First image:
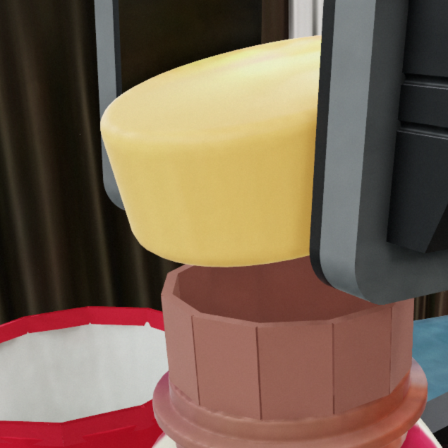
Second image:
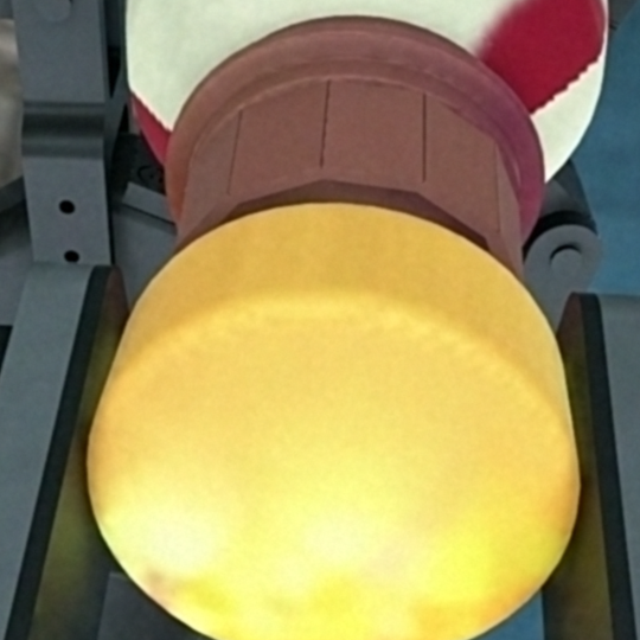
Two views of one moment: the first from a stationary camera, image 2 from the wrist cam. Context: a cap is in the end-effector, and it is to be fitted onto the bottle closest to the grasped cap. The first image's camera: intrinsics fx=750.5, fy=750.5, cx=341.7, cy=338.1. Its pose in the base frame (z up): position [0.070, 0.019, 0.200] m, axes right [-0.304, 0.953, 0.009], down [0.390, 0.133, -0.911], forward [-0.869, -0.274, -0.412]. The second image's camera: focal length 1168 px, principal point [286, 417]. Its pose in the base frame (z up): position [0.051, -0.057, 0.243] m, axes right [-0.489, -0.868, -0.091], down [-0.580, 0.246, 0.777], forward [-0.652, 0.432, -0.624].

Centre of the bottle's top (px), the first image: [289, 277]
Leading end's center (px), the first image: [282, 205]
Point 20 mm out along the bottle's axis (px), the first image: [285, 122]
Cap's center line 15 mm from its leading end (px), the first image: [257, 86]
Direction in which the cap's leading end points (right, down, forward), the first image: [0.16, 0.83, 0.53]
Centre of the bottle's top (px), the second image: [343, 309]
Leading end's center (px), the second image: [342, 386]
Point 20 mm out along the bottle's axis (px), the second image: [328, 482]
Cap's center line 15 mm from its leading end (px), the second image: [335, 501]
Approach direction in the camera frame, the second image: [0.09, -0.78, 0.62]
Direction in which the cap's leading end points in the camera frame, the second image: [0.08, -0.62, 0.78]
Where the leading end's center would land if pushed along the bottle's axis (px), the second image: [348, 307]
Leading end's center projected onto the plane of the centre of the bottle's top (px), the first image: [284, 276]
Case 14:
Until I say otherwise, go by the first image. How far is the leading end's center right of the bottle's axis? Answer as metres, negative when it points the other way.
-0.001
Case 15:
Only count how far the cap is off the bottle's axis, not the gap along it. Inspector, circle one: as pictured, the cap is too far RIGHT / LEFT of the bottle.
Left
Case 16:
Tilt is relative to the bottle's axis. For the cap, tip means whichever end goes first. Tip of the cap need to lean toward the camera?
Yes
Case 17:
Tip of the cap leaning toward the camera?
No
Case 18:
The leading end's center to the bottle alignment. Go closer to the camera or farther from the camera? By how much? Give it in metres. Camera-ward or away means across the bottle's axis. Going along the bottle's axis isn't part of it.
0.000 m
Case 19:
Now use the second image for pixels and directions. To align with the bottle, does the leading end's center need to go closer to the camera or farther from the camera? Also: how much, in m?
0.000 m
